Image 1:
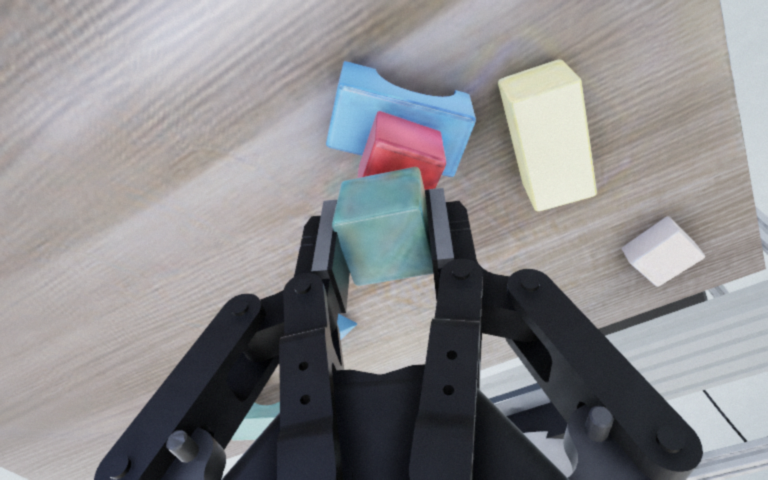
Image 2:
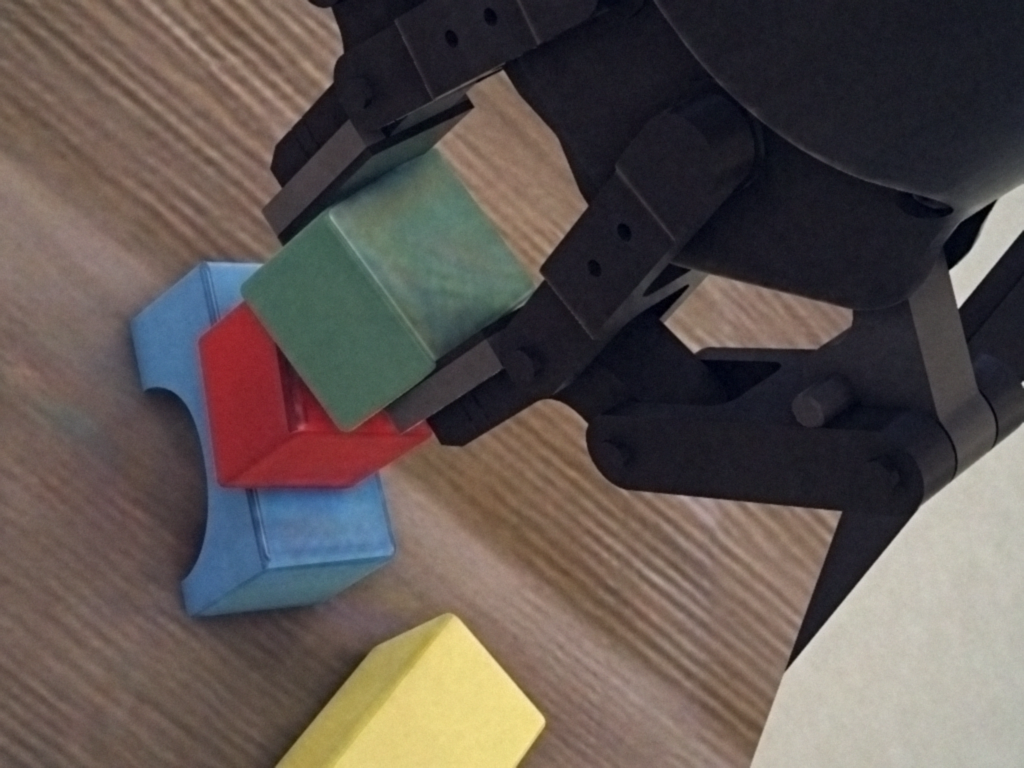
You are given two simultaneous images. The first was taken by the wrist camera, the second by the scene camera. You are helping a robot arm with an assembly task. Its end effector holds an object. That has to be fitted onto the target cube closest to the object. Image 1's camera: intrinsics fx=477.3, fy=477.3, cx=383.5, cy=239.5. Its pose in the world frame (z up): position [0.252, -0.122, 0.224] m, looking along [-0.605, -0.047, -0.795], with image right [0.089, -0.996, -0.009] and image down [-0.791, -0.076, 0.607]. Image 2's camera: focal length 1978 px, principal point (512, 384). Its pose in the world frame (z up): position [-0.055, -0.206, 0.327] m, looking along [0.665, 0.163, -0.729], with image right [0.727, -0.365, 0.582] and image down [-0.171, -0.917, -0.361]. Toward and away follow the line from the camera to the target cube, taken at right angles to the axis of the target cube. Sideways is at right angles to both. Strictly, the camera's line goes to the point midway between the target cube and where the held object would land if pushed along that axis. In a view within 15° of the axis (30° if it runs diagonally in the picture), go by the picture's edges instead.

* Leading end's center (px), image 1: (388, 204)
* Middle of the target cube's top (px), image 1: (399, 183)
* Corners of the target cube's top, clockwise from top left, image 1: (375, 140), (448, 164), (420, 221), (353, 201)
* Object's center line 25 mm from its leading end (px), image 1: (386, 244)
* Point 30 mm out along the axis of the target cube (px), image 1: (400, 228)
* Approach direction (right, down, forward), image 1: [0.01, -0.61, 0.79]
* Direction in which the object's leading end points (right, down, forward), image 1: [0.03, -0.60, 0.80]
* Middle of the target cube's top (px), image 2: (358, 353)
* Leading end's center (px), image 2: (342, 324)
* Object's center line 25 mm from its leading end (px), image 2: (422, 263)
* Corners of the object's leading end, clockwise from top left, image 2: (231, 288), (343, 217), (446, 359), (341, 438)
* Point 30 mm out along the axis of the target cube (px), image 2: (455, 285)
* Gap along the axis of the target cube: 0.0065 m
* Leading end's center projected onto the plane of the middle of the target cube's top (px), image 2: (323, 339)
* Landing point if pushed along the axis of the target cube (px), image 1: (388, 196)
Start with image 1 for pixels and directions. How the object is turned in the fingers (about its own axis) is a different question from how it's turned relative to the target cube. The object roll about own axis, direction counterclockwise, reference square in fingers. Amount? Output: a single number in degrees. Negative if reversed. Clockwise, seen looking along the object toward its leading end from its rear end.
+6
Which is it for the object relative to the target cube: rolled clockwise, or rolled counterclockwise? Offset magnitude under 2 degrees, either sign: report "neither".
Counterclockwise
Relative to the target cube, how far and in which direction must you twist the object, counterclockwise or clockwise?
Twist it 33° clockwise.
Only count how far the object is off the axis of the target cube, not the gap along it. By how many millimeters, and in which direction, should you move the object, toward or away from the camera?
5.7 mm toward the camera
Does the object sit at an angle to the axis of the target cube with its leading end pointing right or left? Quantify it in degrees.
Right, 1 degree
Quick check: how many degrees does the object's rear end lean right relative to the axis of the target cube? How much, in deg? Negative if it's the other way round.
-1
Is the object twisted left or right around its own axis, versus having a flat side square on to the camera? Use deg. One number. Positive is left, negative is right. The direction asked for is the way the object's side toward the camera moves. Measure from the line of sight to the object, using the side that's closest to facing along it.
+15
